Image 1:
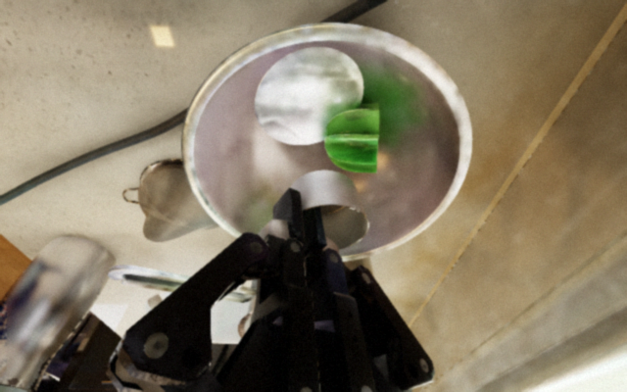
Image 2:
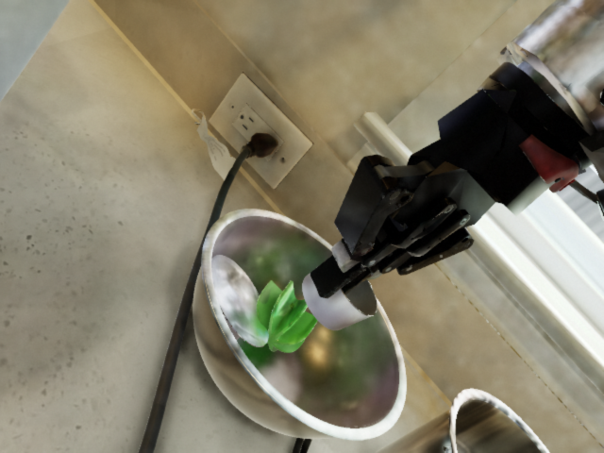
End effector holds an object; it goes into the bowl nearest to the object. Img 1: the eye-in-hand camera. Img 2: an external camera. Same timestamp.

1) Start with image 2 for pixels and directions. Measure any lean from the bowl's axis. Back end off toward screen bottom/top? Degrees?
Toward screen bottom, 7°

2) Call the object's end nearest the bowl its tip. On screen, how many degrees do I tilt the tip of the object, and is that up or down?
7°, down

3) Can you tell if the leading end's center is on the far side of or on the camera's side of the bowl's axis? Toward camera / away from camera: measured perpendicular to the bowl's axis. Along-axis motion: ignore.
Camera's side

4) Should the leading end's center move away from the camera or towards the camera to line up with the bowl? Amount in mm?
Away, 2 mm

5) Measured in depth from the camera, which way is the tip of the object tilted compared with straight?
Toward the camera
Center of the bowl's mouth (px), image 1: (325, 184)
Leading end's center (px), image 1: (322, 193)
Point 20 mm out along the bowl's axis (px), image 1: (326, 204)
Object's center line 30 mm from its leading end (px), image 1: (326, 229)
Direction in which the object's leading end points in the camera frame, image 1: [-0.05, -0.76, 0.65]
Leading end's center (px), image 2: (322, 303)
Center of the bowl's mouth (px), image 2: (315, 307)
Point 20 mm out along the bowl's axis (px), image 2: (332, 292)
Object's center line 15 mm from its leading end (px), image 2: (337, 293)
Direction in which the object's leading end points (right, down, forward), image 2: [-0.74, 0.54, 0.41]
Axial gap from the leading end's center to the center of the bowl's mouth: 8 mm
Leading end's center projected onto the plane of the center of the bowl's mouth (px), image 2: (314, 308)
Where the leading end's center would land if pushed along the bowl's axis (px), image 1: (322, 185)
